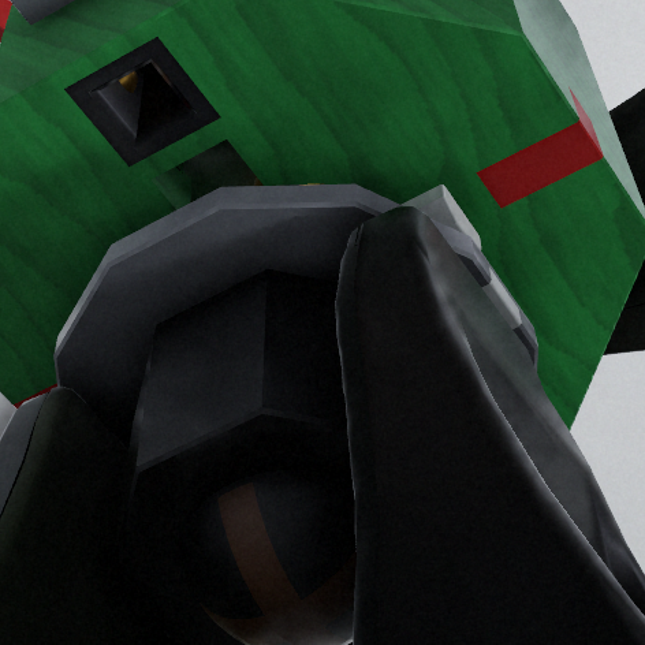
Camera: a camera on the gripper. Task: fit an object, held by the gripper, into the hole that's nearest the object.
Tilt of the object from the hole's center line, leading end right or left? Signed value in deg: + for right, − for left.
2

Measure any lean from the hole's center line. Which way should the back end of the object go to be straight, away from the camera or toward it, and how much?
Away from the camera, 3 degrees.

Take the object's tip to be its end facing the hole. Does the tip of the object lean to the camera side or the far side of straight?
It leans to the far side, by 3°.

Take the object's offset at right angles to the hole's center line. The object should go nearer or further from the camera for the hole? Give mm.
Further, 5.2 mm.

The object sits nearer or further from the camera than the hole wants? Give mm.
Nearer, 5.2 mm.

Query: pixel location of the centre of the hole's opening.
(293, 285)

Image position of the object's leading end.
(297, 284)

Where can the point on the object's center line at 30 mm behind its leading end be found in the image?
(295, 535)

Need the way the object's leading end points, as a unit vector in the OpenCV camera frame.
[0.03, -0.42, 0.91]

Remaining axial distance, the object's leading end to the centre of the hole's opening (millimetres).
5.8 mm

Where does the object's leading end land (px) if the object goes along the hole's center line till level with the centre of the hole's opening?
(295, 244)

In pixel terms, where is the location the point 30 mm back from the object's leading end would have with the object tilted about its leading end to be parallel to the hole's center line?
(308, 551)
